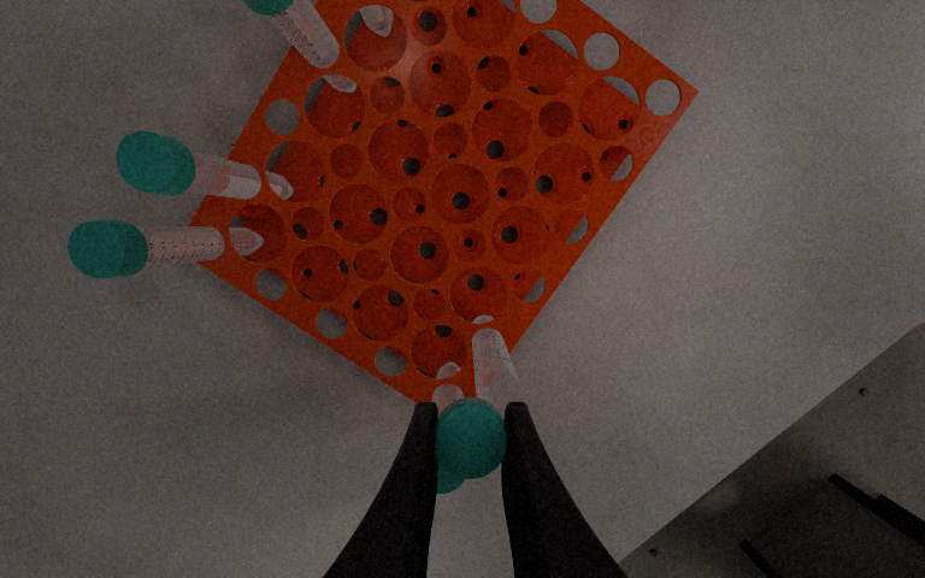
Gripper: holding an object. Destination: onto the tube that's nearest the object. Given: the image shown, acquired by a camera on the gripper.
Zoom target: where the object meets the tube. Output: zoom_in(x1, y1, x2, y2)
zoom_in(400, 370, 570, 540)
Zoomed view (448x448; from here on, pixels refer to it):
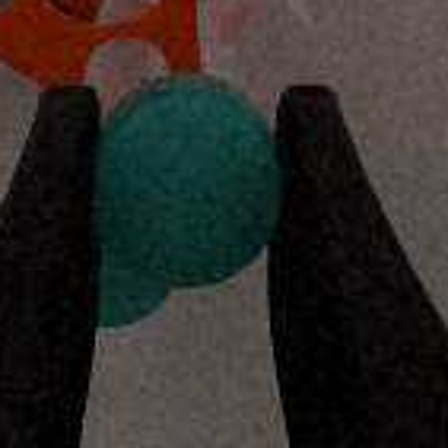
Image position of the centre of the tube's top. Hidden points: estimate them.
(260, 55)
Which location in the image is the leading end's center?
(185, 167)
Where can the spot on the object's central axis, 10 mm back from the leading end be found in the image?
(186, 187)
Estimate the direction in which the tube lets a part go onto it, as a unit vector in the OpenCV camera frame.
[0.01, -0.15, 0.99]
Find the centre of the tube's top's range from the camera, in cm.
15.4 cm
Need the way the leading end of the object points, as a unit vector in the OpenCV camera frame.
[0.01, 0.14, 0.99]
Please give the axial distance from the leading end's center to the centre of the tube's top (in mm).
27.9 mm
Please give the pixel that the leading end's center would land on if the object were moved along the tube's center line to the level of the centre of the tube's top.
(183, 67)
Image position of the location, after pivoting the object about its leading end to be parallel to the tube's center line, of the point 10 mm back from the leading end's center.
(187, 215)
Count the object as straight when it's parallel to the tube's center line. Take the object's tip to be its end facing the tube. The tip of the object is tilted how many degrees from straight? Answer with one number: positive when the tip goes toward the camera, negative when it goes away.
-17°
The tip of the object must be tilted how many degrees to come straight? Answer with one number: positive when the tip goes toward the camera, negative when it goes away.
+17°
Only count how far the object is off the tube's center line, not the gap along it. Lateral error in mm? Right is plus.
-10.9 mm
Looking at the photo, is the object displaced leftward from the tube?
Yes
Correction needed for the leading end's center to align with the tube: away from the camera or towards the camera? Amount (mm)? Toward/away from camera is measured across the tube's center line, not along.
towards, 0.5 mm
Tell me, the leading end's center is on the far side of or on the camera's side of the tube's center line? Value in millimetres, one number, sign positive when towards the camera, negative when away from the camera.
-0.5
